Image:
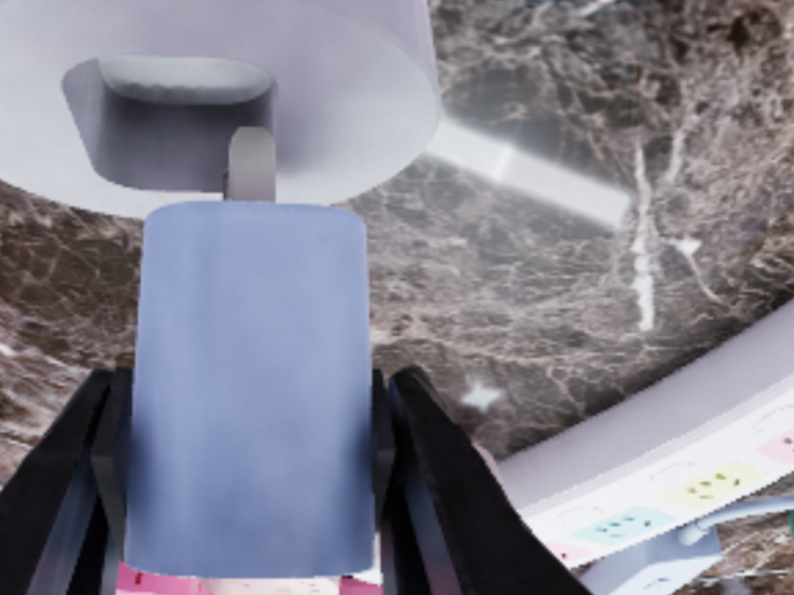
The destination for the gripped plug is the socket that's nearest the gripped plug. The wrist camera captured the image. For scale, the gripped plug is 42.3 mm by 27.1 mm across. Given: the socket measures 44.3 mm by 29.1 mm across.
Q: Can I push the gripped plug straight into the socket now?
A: Not yet. Twist the gripped plug 5 degrees counterclockwise, as seen from its back end. Move the gripped plug 10.5 mm left. Then push it straight in.
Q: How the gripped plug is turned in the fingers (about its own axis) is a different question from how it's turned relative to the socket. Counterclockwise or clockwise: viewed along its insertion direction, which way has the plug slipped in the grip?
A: It has slipped clockwise in the grip.
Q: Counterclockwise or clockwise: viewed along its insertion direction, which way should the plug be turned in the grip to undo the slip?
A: It should be turned counterclockwise in the grip.
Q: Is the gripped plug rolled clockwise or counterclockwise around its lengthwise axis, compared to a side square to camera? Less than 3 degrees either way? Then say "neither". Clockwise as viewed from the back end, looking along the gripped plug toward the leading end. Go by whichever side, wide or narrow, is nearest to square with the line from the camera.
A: Clockwise
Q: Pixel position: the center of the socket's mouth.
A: (176, 135)
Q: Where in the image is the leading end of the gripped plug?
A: (248, 146)
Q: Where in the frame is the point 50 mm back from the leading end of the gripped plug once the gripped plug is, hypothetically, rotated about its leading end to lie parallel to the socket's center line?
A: (245, 500)
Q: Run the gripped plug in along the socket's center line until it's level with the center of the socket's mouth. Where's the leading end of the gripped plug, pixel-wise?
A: (248, 137)
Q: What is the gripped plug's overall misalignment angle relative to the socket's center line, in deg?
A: 1 degree
